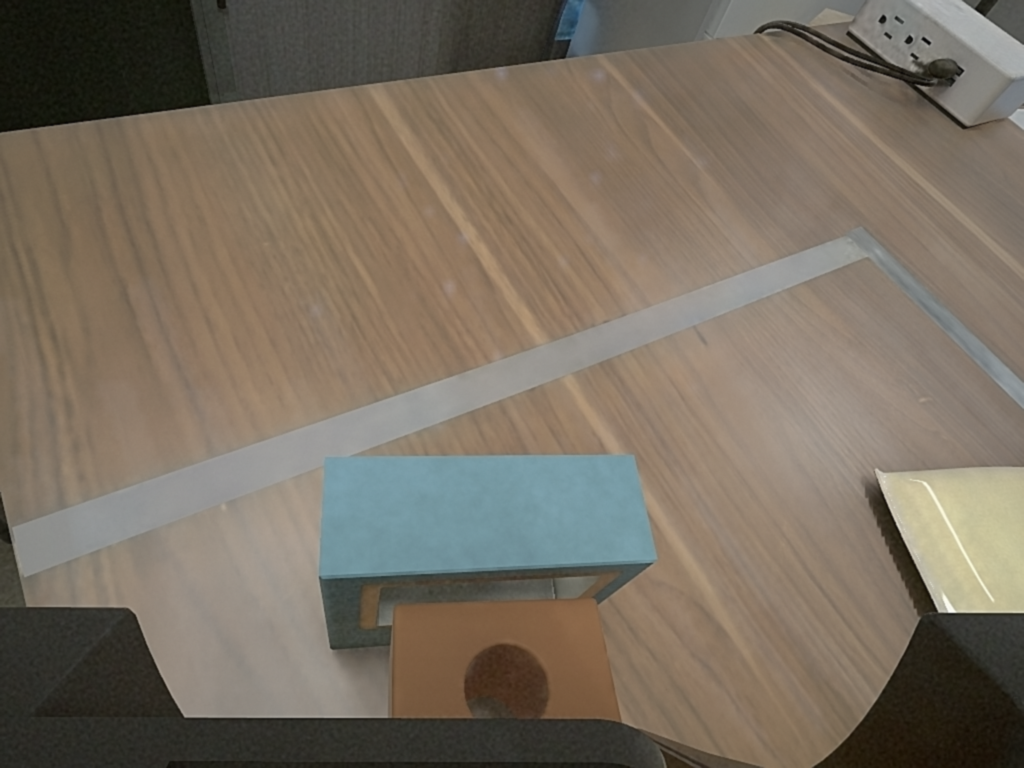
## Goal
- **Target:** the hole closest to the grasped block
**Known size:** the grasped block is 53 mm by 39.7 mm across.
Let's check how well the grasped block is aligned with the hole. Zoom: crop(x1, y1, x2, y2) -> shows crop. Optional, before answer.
crop(210, 358, 620, 768)
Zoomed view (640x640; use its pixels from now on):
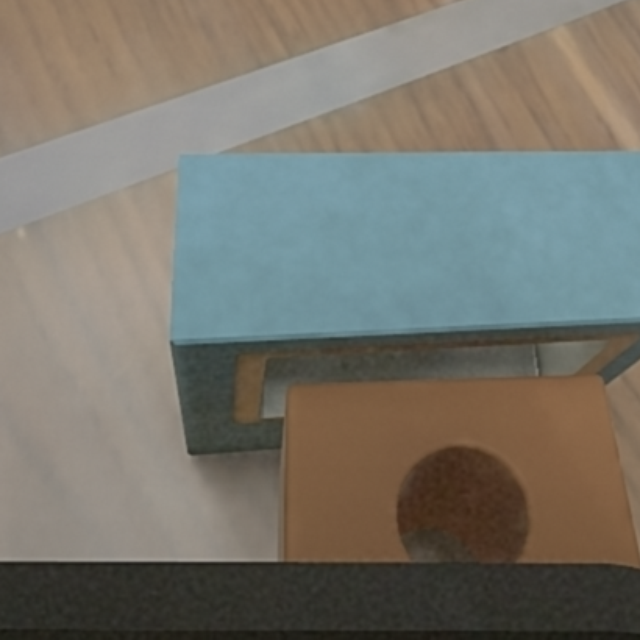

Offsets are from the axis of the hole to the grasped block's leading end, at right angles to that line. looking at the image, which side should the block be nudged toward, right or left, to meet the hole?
left

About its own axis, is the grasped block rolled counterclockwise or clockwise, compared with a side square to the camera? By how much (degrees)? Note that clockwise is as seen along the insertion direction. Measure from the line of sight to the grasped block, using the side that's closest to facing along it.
10° clockwise

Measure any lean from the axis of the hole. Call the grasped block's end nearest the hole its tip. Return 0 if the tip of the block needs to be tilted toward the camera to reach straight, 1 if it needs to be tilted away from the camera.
0
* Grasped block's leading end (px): (433, 426)
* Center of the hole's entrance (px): (424, 381)
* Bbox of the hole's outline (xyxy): [257, 339, 614, 418]
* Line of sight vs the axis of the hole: 78°
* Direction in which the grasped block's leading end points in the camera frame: [-0.11, -0.73, 0.68]
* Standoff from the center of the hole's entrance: 7.7 mm
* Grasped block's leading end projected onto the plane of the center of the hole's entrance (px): (429, 381)
